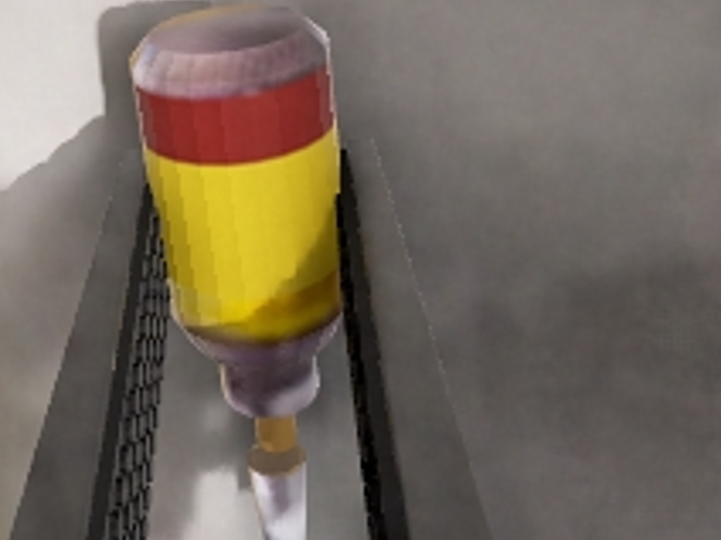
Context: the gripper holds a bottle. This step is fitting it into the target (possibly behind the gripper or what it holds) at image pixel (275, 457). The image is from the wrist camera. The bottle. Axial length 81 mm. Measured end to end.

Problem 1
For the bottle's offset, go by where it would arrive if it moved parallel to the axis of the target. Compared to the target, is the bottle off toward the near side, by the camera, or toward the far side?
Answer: Toward the far side, 4 mm.
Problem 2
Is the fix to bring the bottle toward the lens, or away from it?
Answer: Toward the lens, 4 mm.
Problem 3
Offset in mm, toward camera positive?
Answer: -4 mm
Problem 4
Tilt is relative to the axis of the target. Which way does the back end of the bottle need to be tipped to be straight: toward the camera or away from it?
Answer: The back end needs to be tipped away from the camera.
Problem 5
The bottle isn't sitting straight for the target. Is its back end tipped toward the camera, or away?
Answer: Toward
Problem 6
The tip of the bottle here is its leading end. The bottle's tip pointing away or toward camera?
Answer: away
